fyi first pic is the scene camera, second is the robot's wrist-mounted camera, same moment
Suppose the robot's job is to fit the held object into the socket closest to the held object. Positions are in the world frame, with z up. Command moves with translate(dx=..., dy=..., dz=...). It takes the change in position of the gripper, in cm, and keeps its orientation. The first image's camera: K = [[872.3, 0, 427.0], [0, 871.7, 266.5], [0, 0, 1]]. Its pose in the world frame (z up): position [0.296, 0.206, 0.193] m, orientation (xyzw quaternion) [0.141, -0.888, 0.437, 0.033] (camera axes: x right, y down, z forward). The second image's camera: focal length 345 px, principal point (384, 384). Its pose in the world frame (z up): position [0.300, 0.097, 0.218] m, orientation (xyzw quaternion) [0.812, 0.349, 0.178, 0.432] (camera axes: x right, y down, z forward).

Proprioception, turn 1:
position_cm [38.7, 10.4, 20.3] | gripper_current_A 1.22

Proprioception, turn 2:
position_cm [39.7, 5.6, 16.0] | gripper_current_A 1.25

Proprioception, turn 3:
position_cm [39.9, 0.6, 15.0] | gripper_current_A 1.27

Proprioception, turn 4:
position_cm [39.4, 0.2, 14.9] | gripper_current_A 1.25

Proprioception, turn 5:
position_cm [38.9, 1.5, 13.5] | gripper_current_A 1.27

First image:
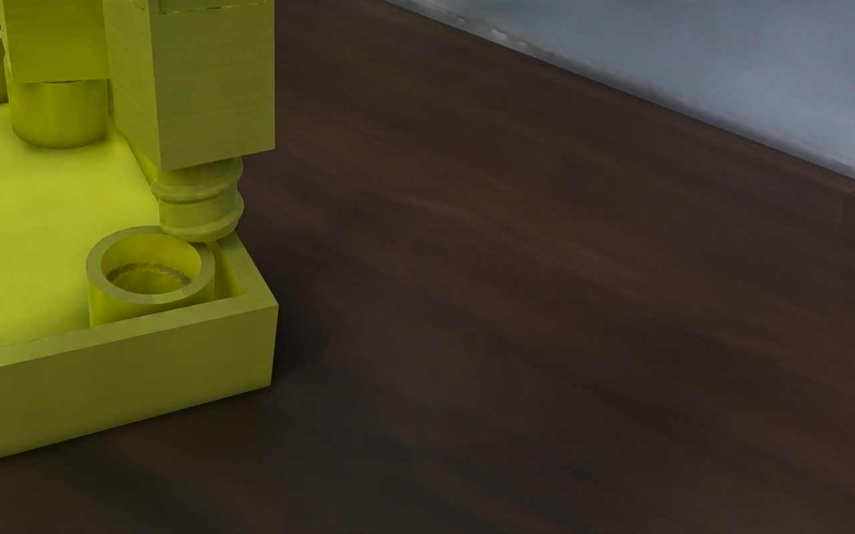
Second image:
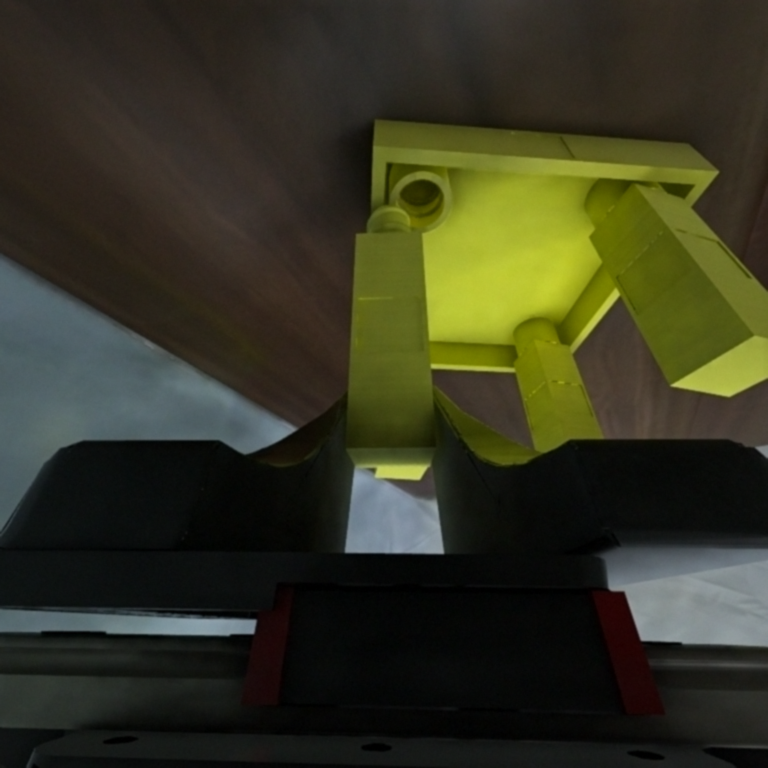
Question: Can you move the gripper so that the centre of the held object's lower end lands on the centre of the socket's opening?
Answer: translate(dx=0.6, dy=1.6, dz=-0.4)
